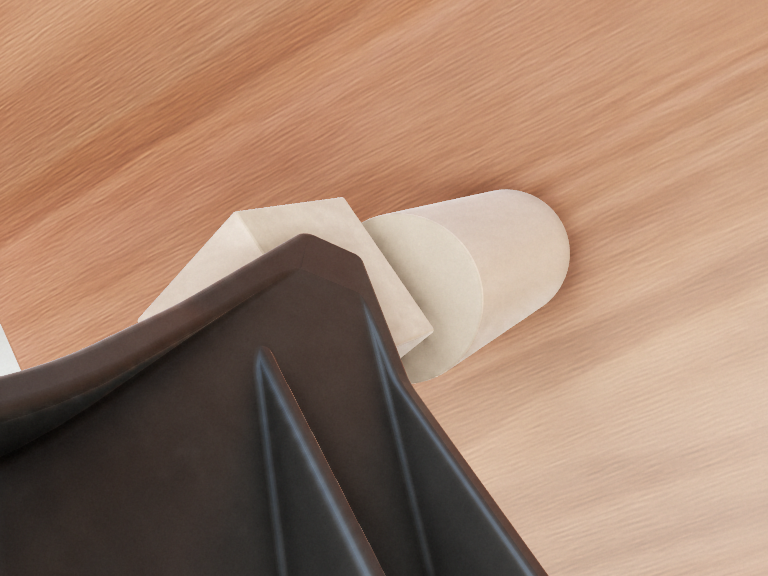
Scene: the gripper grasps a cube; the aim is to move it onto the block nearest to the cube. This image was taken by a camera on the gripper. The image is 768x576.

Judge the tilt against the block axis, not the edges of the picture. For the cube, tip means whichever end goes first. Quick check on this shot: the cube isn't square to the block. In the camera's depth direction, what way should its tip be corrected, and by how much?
Away from the camera, 16°
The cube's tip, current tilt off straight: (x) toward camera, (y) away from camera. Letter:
x
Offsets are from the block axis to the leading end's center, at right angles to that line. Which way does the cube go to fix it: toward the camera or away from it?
Toward the camera, 10.1 mm.
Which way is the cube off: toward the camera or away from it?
Away from the camera, 10.1 mm.
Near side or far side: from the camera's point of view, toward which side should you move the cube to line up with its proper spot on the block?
Near side
